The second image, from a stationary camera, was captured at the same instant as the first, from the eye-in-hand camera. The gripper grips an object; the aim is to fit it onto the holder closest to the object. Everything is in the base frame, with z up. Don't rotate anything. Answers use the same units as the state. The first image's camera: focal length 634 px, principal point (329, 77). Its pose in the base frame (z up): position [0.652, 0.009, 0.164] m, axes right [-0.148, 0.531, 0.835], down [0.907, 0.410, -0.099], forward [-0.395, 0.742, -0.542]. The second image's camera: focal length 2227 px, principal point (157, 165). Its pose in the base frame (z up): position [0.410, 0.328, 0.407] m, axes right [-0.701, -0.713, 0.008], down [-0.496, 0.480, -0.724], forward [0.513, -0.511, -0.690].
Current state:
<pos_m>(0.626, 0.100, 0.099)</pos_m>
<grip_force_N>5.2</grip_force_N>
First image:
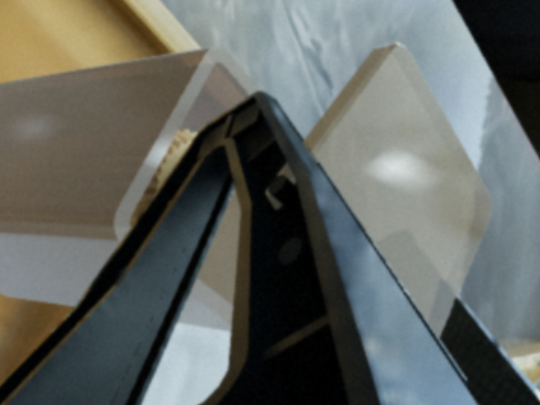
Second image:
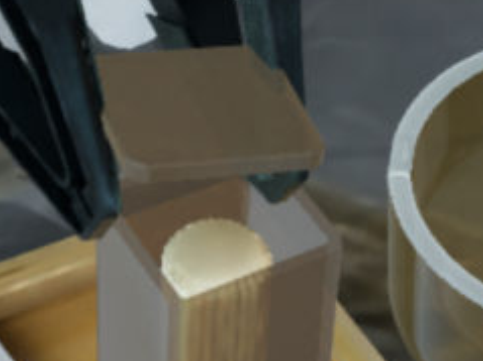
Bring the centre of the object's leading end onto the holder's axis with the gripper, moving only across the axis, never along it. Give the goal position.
(0.624, 0.096, 0.099)
